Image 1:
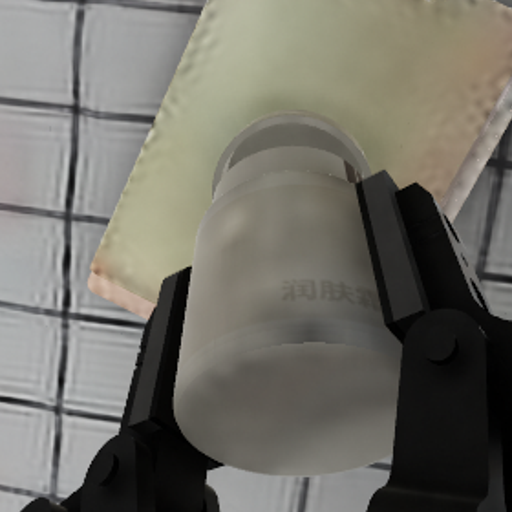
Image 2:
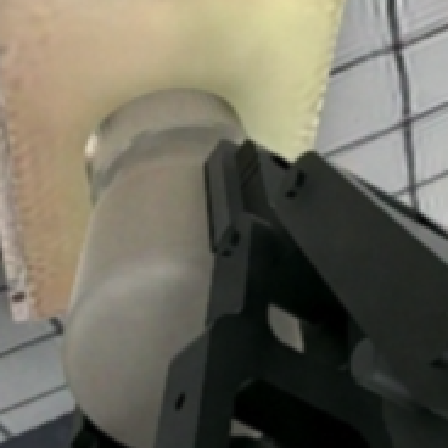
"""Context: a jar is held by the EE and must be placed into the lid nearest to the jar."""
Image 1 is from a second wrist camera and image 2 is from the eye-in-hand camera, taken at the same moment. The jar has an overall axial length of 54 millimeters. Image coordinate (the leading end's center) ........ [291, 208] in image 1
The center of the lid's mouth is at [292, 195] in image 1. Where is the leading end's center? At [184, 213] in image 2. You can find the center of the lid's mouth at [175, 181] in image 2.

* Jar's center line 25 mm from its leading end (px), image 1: [296, 287]
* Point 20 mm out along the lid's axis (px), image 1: [287, 220]
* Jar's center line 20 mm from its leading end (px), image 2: [183, 260]
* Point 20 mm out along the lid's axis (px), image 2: [195, 242]
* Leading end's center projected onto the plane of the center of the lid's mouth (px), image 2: [173, 182]
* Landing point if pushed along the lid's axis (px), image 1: [293, 196]
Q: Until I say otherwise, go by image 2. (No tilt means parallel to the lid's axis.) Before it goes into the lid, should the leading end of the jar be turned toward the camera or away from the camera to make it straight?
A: toward
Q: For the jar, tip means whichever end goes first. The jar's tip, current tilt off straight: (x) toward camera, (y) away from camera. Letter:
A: y
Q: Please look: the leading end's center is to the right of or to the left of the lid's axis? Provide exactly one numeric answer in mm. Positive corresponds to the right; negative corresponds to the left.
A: -0.4
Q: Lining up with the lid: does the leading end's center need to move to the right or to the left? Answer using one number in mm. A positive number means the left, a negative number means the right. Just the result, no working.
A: -0.4
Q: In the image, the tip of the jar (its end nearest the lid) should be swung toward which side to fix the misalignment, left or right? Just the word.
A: left
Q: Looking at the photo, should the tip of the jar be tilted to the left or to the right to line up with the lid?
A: To the left.
